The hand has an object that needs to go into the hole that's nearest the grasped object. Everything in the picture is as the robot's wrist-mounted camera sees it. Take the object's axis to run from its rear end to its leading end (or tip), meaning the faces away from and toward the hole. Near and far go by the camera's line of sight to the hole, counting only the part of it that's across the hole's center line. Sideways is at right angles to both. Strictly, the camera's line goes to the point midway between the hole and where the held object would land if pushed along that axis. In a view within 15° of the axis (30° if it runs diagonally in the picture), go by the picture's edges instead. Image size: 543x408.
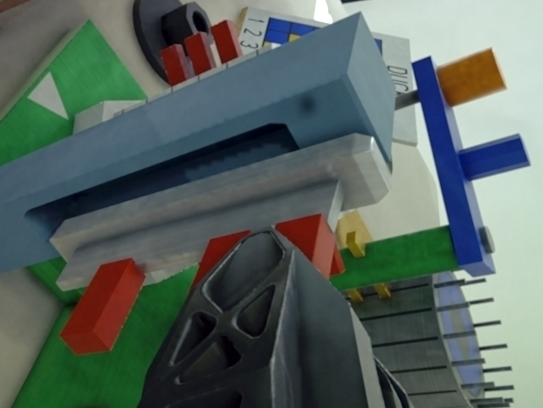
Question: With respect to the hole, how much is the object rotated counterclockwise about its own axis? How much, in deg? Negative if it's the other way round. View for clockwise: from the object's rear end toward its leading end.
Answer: -1
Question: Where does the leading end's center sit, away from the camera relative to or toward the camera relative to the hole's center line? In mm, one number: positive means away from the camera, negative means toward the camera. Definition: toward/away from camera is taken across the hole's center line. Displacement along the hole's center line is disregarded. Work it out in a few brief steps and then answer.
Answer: Leading end at [202, 202], hole at [145, 192]
Gap along the axis ≈ 7.9 mm
Pushed straight in, it lands at [212, 181]
Its miss has a component of 40.8 px toward the camera
Scale that way ≈ 3.09 px/mm
Offset = 40.8 / 3.09 = 13.2 mm
=> -13.2
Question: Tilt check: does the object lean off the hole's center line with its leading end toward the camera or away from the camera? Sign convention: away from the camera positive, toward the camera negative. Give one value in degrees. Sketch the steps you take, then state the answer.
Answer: If it were straight, the object would be seen about 43° from end-on
It's seen about 44° from end-on
Its rear end leans 44 - 43 = 1° away from the camera, so its leading end points toward the camera
=> -1
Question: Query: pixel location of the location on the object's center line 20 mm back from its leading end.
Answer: [172, 267]
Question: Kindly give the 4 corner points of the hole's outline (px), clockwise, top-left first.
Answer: [19, 212], [282, 118], [309, 166], [47, 245]
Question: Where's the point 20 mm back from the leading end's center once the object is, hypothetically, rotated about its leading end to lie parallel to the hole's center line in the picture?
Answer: [172, 266]
